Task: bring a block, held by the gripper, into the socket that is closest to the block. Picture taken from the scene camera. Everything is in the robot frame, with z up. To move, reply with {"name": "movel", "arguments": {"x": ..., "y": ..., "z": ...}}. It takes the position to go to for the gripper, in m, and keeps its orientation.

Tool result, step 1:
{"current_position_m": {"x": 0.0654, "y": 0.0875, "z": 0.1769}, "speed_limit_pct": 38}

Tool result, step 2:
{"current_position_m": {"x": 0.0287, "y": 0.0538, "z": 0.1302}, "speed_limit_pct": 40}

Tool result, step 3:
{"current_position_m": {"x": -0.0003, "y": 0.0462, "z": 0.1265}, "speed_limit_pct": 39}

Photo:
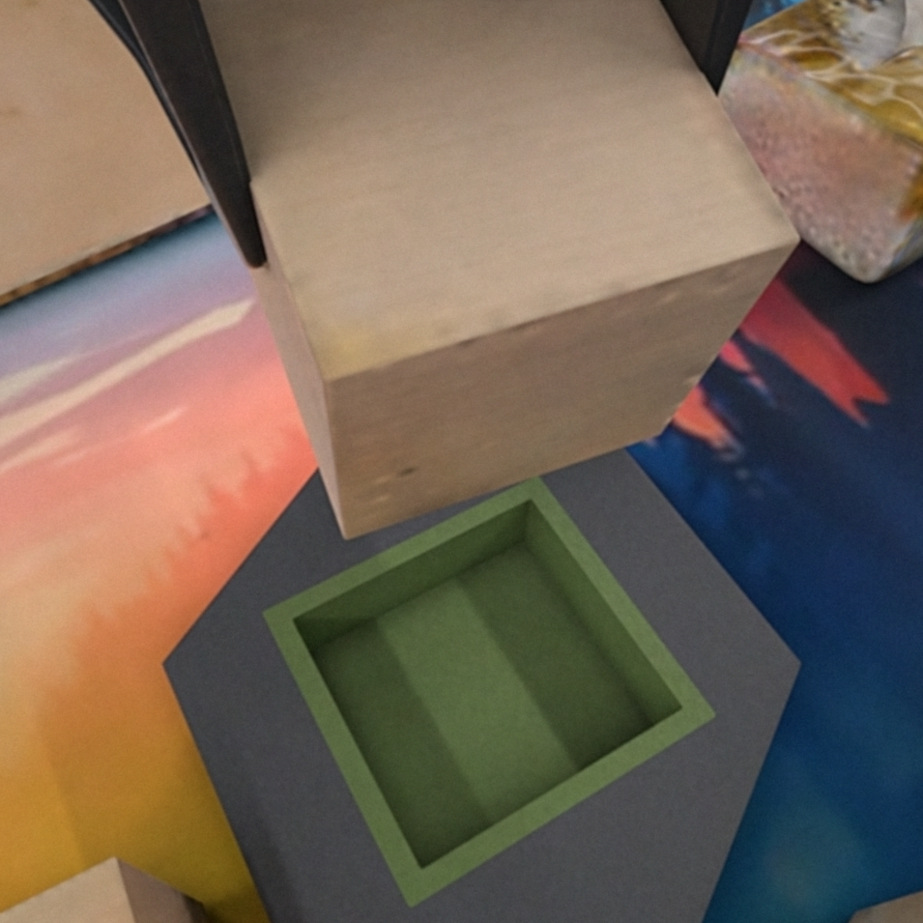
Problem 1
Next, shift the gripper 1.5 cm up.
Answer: {"name": "movel", "arguments": {"x": -0.0003, "y": 0.0462, "z": 0.1415}}
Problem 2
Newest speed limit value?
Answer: 39%
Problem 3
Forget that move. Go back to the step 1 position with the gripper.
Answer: {"name": "movel", "arguments": {"x": 0.0654, "y": 0.0875, "z": 0.1769}}
